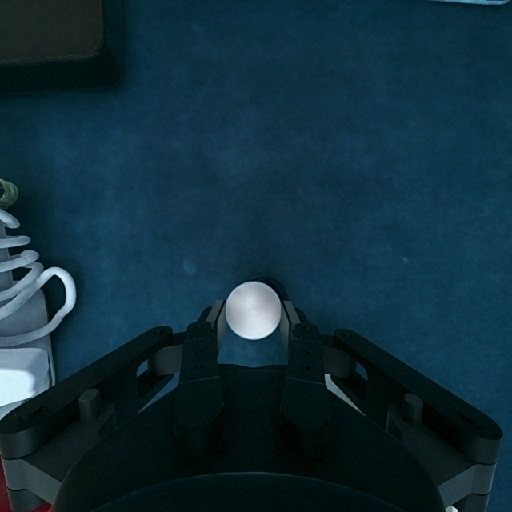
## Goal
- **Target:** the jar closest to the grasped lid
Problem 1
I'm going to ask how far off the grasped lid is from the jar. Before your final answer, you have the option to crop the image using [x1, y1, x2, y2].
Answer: [190, 240, 330, 380]
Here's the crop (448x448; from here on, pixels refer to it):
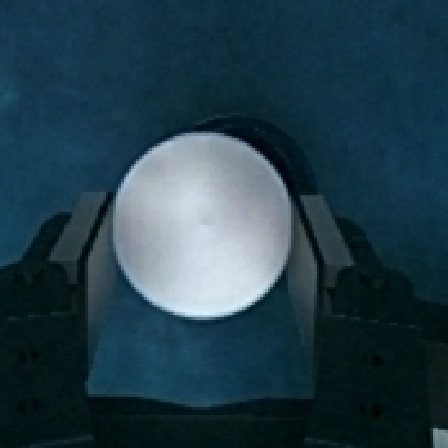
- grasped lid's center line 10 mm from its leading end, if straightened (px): (202,224)
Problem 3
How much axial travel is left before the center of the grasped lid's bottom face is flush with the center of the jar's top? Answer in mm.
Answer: Unclear from nearly end-on: about 0 to 18 mm. A side view would settle it.
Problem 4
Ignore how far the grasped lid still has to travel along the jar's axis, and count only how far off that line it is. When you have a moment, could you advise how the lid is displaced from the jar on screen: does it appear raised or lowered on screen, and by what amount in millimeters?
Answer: Lowered, 3.0 mm
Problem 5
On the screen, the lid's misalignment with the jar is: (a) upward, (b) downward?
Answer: (b) downward
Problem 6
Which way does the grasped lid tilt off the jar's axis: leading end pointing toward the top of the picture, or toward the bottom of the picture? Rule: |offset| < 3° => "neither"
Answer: neither
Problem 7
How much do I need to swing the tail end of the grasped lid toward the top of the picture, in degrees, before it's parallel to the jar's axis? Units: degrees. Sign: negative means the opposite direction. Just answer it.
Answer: -1
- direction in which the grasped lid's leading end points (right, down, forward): [-0.01, 0.09, 1.00]
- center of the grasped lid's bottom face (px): (203,217)
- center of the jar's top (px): (238,202)
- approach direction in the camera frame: [0.00, 0.08, 1.00]
